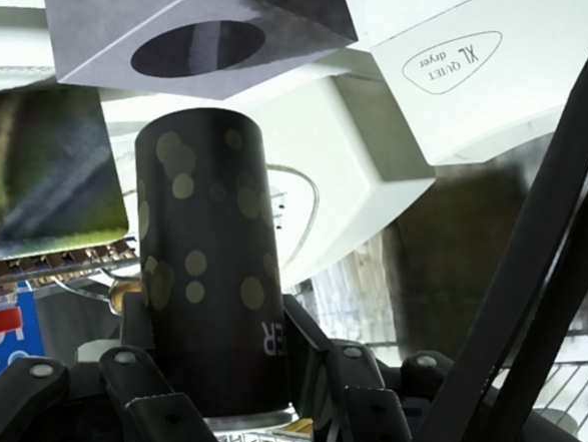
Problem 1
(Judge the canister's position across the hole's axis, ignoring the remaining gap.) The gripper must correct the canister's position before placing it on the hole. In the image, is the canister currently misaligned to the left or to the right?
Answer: To the left
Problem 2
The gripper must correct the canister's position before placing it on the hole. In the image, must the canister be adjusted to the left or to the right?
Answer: To the right
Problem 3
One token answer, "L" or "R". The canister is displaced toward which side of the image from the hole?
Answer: L
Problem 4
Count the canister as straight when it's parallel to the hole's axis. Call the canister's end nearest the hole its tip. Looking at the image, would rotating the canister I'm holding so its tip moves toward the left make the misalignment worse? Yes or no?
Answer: No
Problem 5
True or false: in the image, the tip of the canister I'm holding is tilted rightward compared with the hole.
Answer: True
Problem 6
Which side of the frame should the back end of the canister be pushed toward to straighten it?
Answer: Right
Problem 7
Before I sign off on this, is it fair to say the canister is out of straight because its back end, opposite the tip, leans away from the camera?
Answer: No
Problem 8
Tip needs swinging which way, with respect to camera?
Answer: Toward the camera.
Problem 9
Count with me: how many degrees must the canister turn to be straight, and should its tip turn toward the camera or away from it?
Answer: 12.8 degrees, toward the camera.
